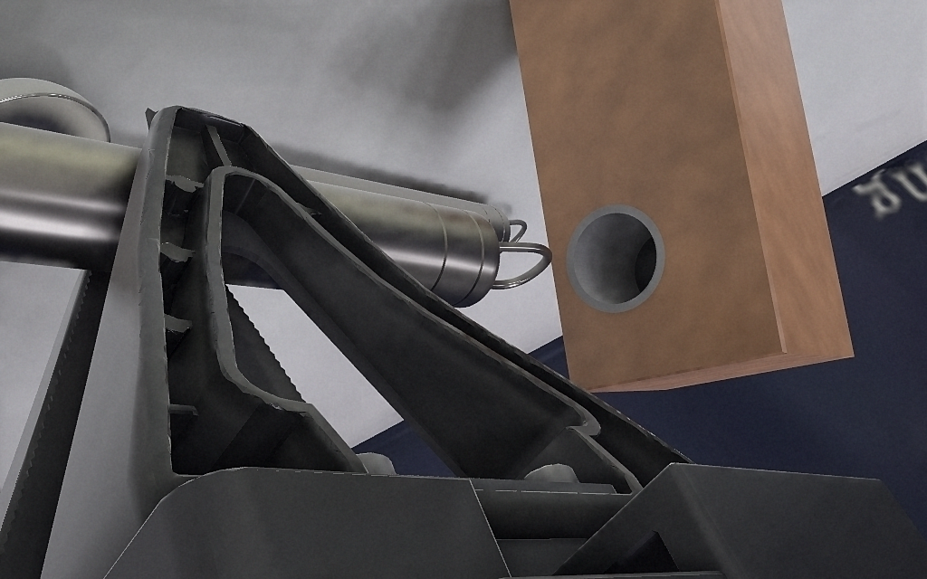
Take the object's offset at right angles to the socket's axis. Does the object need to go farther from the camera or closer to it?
Closer to the camera, by 1.5 mm.

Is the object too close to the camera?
No.

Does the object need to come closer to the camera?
Yes.

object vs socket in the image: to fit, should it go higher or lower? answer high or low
high

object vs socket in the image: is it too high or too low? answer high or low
low

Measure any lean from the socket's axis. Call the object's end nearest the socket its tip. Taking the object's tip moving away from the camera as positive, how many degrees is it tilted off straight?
-13°
